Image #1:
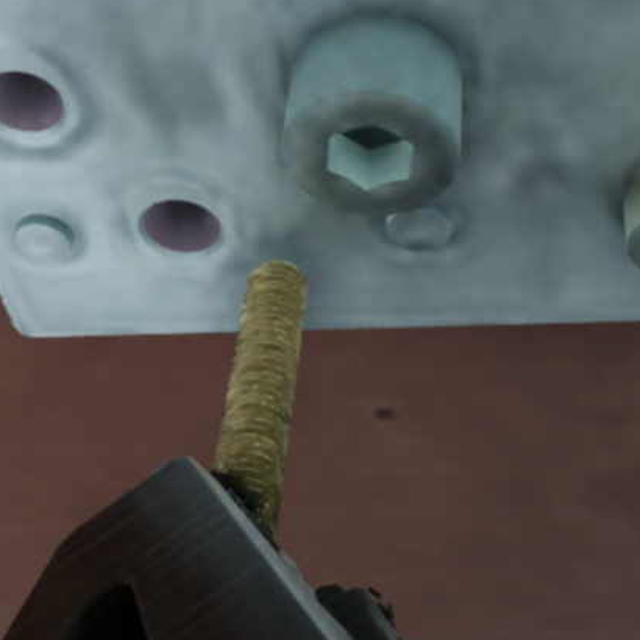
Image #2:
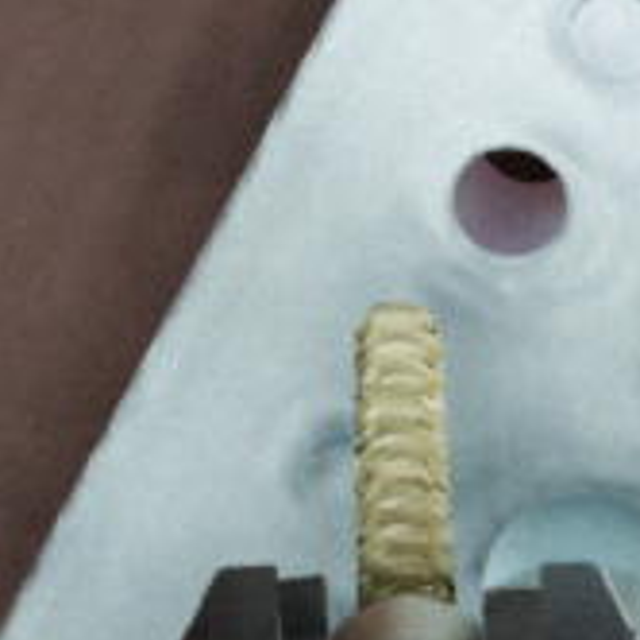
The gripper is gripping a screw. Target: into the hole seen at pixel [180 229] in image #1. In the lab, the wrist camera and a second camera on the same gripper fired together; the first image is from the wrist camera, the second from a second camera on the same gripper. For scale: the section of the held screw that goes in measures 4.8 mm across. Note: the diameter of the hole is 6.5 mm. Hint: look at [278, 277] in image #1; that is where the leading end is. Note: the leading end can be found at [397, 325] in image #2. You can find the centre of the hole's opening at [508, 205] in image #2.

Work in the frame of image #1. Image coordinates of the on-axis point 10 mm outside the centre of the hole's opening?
[161, 325]

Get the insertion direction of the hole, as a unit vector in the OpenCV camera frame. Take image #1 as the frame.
[0.13, -0.65, 0.75]

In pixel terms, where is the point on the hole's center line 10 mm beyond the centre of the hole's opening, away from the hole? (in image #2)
[488, 274]

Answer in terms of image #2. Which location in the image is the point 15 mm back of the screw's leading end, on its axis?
[402, 478]

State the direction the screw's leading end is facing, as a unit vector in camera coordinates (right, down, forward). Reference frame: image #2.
[-0.01, -0.55, 0.84]

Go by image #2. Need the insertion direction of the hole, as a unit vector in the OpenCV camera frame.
[0.15, -0.43, 0.89]

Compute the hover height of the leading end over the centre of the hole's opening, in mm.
3.5

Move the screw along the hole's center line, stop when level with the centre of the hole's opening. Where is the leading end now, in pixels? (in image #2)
[405, 301]

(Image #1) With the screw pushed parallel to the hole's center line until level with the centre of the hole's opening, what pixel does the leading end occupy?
[282, 244]

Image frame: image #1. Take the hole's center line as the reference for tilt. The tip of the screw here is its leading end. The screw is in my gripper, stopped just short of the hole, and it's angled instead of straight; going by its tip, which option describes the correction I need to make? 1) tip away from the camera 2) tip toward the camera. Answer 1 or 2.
2

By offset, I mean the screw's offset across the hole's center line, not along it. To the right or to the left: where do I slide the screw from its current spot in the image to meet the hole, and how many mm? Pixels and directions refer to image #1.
To the left, 8.5 mm

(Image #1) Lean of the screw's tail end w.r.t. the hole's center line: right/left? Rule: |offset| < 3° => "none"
none

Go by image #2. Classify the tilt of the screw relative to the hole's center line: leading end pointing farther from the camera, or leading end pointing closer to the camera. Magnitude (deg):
5° closer

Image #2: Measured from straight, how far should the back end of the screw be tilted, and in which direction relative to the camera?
5°, toward the camera

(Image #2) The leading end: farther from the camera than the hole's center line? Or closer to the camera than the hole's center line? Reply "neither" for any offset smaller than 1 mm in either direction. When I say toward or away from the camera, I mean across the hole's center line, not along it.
farther

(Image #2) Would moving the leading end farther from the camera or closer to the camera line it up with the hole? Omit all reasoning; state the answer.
closer

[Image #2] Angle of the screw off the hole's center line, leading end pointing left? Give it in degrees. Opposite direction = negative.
11

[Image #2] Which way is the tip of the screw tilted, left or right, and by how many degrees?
Left, 11 degrees
